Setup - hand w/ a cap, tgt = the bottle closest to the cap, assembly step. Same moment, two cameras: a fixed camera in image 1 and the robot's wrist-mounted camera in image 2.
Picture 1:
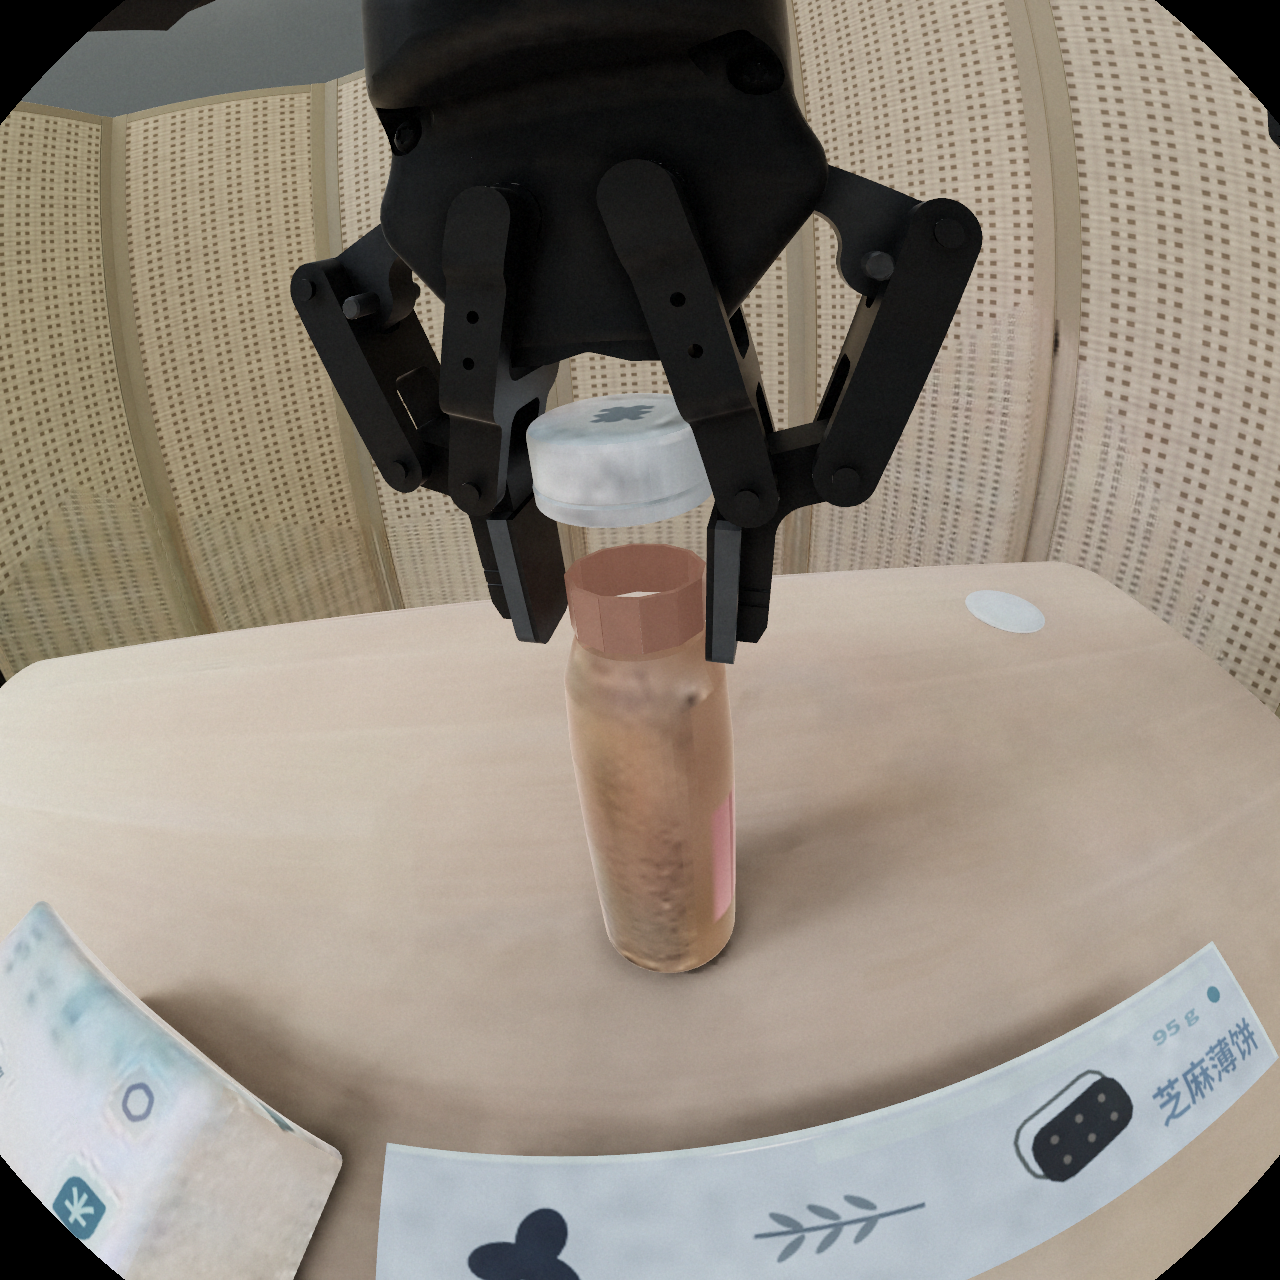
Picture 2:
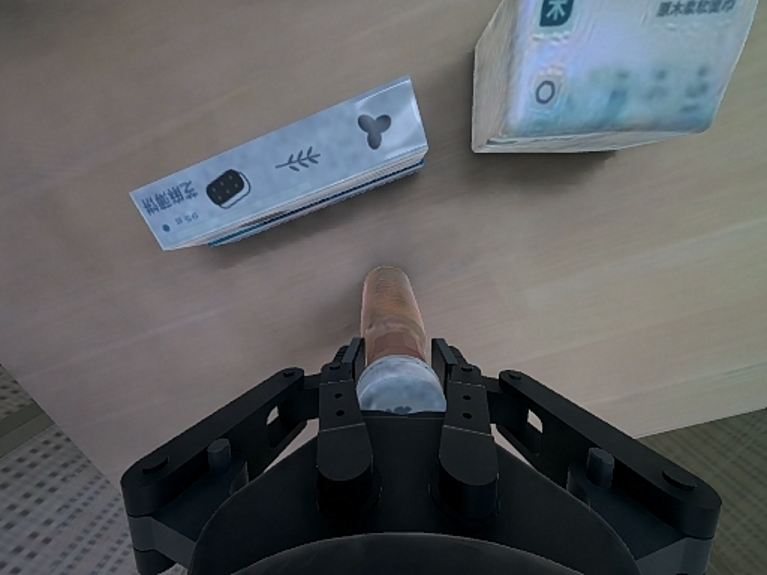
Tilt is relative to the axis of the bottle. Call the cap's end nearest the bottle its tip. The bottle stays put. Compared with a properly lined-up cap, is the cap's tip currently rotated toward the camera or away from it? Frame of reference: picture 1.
The tip is rotated 8° away from the camera.
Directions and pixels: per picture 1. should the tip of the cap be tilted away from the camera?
no
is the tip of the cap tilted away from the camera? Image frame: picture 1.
yes
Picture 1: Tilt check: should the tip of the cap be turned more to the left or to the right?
left
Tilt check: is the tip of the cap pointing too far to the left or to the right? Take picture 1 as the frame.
right
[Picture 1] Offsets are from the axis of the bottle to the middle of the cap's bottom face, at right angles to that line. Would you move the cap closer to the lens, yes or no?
No
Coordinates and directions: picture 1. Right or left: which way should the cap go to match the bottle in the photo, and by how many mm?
Right, 1.0 mm
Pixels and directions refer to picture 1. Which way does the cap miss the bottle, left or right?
left
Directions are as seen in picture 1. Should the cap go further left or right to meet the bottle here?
right
